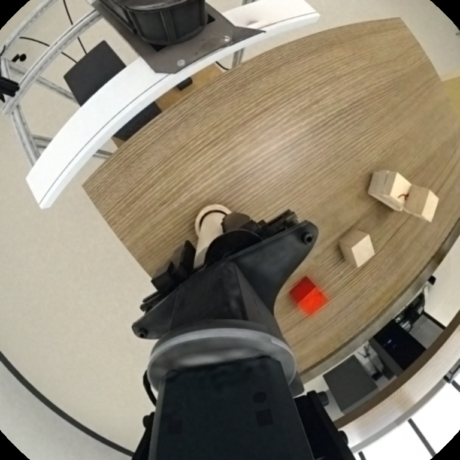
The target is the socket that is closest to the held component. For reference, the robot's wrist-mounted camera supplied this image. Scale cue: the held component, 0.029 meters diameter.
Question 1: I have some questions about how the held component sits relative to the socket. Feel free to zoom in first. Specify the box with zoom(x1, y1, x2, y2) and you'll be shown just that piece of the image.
zoom(160, 180, 260, 280)
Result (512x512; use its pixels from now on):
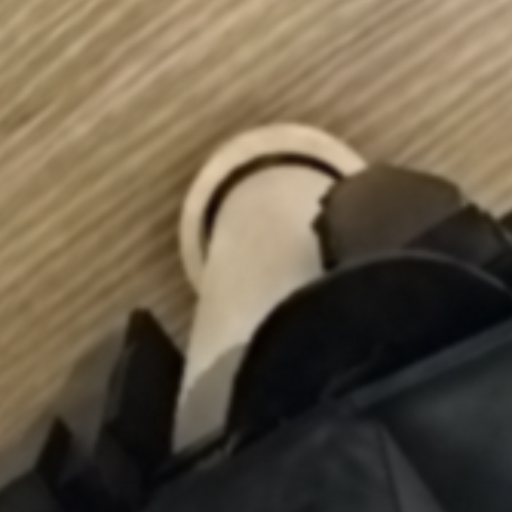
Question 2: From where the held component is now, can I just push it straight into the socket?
Not yet. Tilt the held component's back end 3° toward the top of the picture, pivoting on its leading end. Then guide it straight in.
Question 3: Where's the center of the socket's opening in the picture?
[285, 237]
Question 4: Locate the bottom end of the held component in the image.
[288, 240]
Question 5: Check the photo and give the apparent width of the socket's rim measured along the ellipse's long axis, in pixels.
170 px
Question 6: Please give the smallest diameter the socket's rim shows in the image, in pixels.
166 px
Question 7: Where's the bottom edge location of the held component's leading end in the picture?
[289, 313]
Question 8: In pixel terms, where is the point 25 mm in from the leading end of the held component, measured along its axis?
[290, 279]
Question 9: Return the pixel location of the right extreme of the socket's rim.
[370, 236]
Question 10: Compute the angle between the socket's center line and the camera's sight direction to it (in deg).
11°
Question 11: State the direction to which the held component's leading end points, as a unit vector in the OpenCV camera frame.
[-0.08, -0.27, 0.96]
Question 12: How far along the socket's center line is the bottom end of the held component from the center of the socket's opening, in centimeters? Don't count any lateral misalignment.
Unclear from nearly end-on: about 0.00 to 1.10 cm. A side view would help.
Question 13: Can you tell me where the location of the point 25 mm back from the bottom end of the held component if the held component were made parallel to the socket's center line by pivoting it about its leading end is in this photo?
[288, 270]
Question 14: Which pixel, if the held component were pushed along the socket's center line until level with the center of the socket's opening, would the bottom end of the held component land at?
[288, 238]
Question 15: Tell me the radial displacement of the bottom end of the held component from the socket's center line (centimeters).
0.07 cm
